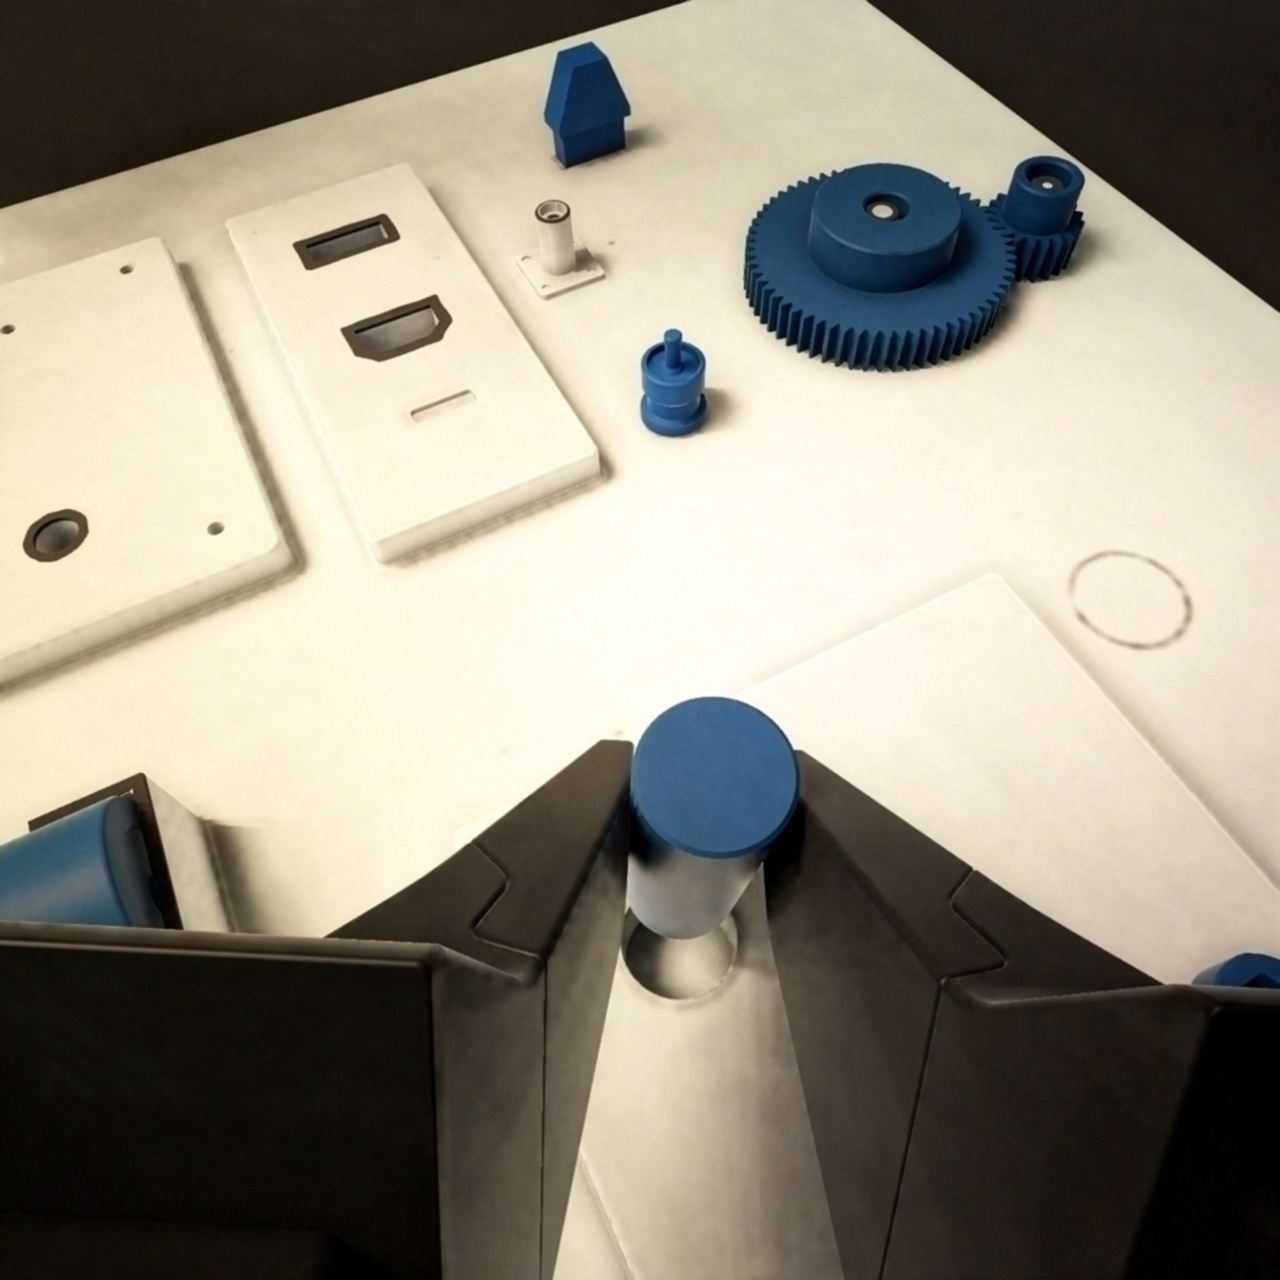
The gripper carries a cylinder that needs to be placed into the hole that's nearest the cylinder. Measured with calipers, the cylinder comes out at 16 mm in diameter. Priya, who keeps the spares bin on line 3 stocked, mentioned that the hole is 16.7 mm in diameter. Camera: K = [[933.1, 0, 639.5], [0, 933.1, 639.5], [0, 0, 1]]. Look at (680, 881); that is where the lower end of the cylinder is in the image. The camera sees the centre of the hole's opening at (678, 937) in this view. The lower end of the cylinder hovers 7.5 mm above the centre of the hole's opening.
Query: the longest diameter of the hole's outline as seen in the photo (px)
119 px
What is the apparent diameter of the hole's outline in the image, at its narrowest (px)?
113 px
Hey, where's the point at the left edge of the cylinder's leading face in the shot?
(623, 881)
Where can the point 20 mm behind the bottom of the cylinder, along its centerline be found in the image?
(692, 847)
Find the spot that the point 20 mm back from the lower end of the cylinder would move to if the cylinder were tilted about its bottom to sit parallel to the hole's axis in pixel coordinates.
(680, 833)
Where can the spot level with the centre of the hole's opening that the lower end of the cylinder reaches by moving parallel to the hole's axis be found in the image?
(680, 896)
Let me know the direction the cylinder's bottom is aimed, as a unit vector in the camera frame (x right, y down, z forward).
[-0.03, 0.44, 0.90]
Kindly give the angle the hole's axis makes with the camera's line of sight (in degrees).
13°
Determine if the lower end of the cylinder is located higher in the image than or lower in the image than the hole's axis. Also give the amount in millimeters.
Higher, 6.1 mm
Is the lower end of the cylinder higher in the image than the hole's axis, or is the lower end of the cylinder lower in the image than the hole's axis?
Higher
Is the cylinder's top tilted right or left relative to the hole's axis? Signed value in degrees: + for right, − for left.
4
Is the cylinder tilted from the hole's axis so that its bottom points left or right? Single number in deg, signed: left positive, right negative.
4
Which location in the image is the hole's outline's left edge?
(620, 938)
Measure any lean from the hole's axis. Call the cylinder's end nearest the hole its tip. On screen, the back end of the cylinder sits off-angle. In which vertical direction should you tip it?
Up
